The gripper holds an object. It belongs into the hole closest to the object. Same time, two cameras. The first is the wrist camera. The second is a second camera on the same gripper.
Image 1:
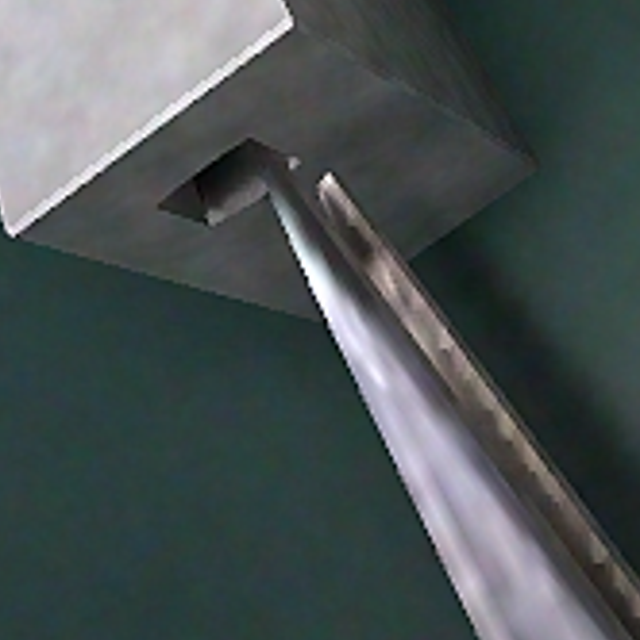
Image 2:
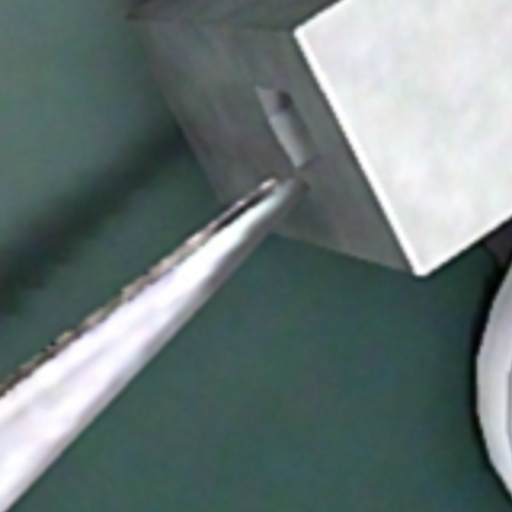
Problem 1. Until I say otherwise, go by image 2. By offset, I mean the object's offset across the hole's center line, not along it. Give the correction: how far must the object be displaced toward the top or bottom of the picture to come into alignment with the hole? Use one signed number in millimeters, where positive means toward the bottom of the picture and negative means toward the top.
-4 mm
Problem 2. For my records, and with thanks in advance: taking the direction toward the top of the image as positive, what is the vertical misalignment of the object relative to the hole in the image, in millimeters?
-4 mm
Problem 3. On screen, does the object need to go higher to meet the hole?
Yes
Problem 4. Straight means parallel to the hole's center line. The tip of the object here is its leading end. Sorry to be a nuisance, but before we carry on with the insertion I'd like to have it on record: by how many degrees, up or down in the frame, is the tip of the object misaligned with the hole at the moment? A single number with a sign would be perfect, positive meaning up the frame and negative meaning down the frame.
+8.2°
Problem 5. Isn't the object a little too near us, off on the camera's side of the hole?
No
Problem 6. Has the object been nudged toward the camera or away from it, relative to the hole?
Away from it
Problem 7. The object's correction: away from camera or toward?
Toward the camera.
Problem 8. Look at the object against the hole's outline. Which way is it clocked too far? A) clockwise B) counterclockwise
B
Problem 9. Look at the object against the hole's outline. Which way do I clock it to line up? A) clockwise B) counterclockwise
A
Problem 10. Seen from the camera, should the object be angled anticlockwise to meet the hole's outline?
No
